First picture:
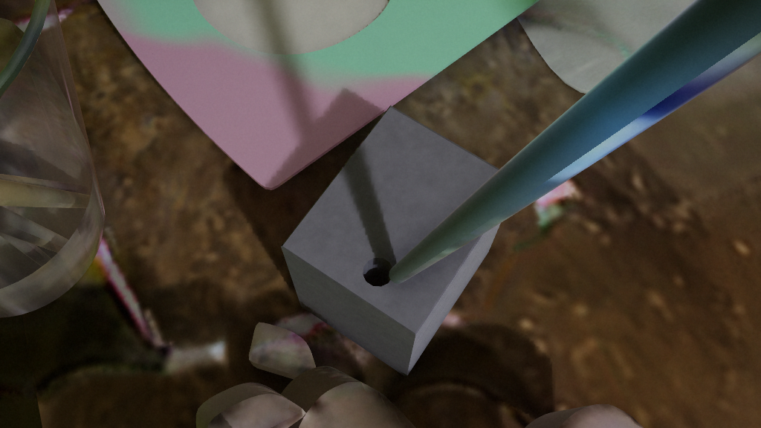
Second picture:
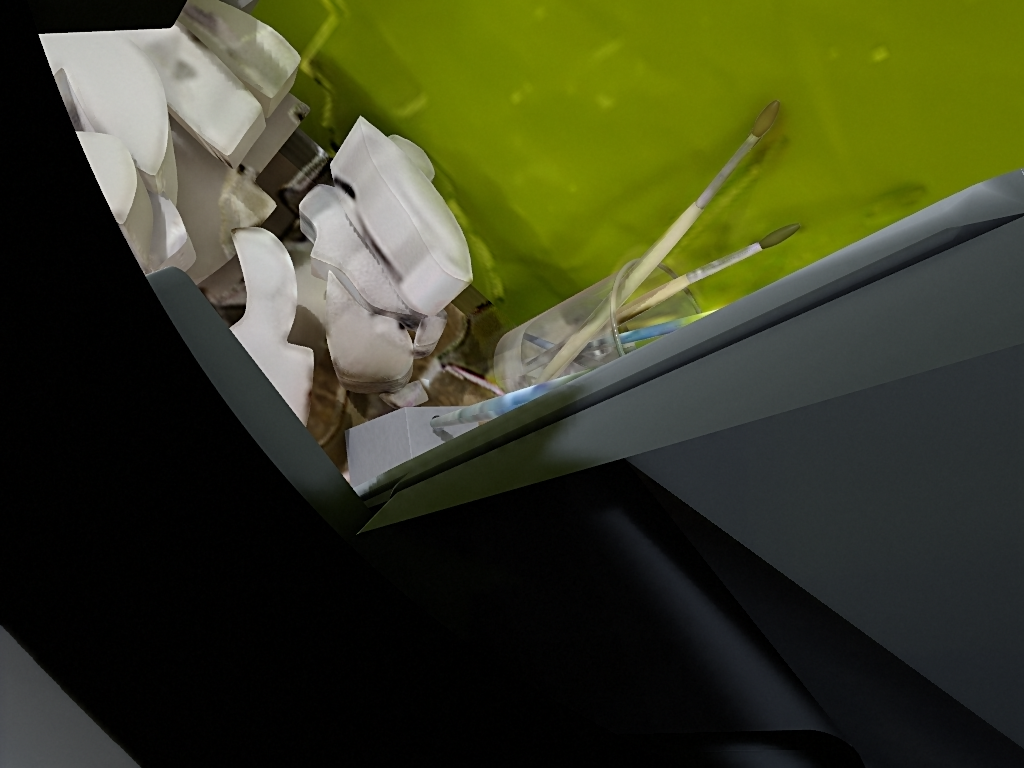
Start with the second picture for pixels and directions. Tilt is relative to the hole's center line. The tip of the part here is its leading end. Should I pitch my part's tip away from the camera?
No.
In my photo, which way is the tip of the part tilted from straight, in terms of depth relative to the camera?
Away from the camera
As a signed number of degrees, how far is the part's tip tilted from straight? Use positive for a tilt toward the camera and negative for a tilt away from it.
-17°
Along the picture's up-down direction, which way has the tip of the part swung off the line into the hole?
Upward
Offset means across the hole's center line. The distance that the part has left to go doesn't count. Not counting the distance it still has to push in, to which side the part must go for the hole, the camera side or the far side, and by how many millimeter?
To the far side, 4.2 mm.
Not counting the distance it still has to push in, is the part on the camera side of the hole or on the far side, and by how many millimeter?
On the camera side, 4.2 mm.
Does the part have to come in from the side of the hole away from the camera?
No
